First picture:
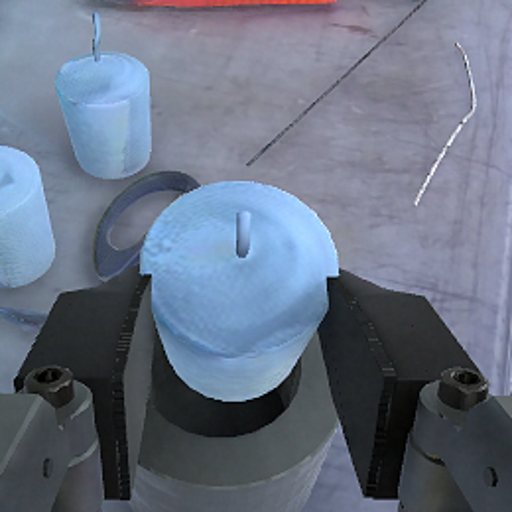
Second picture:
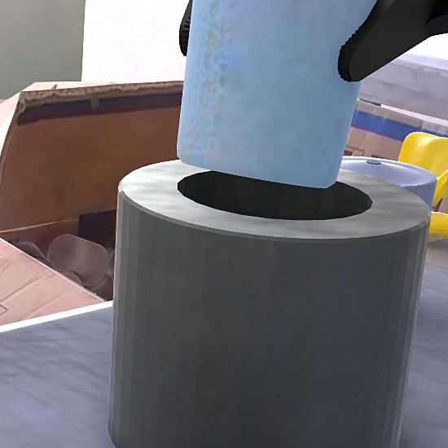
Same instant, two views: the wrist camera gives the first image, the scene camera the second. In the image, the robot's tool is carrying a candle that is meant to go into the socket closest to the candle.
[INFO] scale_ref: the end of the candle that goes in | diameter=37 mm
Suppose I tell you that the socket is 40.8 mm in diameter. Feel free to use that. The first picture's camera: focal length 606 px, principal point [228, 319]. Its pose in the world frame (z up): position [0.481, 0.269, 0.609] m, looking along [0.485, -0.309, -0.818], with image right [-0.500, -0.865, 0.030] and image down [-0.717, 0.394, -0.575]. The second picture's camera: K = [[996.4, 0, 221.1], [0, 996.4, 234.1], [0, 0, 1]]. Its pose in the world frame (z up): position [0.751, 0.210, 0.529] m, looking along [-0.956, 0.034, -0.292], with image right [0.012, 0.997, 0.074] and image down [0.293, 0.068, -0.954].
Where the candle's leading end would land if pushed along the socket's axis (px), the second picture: [252, 193]
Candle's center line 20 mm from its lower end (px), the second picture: [271, 78]
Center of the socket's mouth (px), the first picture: [220, 362]

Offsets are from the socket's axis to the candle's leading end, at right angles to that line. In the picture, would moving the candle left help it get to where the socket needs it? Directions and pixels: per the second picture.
No
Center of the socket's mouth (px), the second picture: [274, 192]
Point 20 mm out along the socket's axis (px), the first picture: [222, 316]
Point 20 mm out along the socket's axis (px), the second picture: [283, 97]

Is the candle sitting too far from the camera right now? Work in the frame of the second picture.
No

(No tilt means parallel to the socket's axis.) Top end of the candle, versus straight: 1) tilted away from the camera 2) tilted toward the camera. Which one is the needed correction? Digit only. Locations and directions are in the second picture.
2

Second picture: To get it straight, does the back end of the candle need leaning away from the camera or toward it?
Toward the camera
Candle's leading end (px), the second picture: [254, 174]
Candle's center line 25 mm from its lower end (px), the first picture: [236, 296]
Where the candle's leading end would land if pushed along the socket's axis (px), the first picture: [231, 347]

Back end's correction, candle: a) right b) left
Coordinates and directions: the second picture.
b

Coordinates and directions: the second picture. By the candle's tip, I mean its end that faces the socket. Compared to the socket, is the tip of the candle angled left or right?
Left.
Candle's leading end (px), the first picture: [232, 338]
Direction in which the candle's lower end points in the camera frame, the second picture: [-0.17, 0.98, 0.11]

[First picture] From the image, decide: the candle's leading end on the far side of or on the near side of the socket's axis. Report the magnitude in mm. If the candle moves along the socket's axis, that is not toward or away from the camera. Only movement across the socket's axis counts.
4.6 mm to the far side

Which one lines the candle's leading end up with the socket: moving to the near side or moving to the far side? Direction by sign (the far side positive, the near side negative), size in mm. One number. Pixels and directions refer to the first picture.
-4.6

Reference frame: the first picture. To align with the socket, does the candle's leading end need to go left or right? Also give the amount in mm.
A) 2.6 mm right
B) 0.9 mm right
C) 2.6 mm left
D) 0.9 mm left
C

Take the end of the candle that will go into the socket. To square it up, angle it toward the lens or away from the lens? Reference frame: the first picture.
Toward the lens

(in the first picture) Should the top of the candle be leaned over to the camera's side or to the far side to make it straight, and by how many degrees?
To the far side, 12 degrees.
